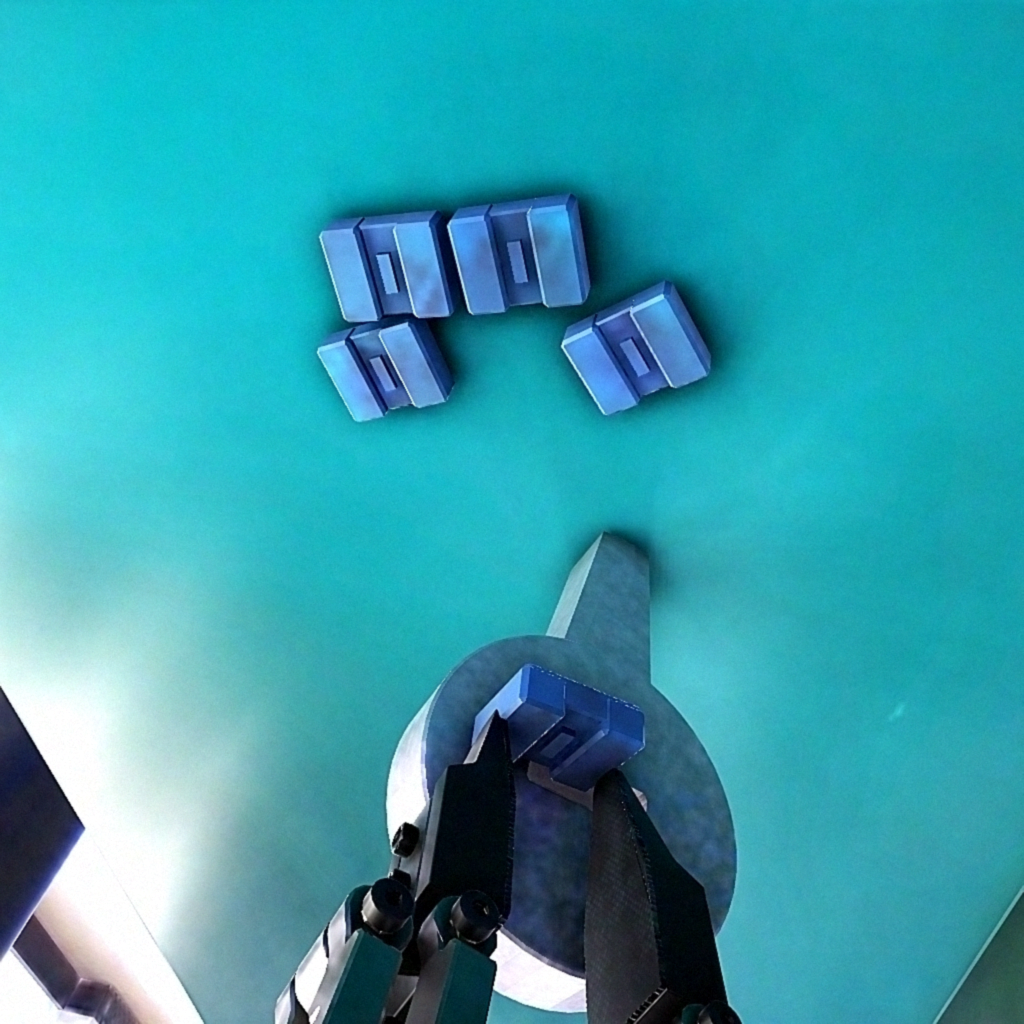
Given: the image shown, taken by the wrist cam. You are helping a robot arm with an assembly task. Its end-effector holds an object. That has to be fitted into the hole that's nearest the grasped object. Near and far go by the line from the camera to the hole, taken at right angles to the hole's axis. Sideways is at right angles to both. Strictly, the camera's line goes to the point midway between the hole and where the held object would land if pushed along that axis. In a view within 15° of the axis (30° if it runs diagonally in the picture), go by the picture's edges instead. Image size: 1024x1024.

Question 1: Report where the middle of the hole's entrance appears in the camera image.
(588, 787)
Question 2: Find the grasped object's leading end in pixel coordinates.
(530, 754)
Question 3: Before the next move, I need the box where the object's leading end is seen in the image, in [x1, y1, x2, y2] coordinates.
[468, 712, 588, 795]
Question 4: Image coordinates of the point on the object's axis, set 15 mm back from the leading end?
(564, 723)
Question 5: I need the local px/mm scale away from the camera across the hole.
3.4
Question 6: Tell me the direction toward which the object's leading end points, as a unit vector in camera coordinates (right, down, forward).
[-0.47, 0.61, 0.64]
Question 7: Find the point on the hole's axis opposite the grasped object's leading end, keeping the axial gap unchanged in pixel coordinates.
(591, 785)
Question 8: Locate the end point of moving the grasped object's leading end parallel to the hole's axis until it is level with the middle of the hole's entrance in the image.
(528, 756)
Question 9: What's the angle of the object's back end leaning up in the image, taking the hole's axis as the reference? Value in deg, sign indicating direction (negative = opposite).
-1
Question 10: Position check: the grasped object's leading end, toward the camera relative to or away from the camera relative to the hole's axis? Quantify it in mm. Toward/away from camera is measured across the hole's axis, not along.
7.5 mm toward
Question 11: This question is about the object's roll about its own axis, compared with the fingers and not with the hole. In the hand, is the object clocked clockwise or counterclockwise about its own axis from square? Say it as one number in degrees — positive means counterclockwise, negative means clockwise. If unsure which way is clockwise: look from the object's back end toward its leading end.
7
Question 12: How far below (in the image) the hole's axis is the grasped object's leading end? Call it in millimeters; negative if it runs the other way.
-13.8
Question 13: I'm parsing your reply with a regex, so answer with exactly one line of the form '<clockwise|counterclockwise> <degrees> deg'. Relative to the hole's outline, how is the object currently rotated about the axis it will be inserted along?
counterclockwise 7 deg
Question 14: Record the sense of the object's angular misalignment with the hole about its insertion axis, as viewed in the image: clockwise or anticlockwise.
anticlockwise
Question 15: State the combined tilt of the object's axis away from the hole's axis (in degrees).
1
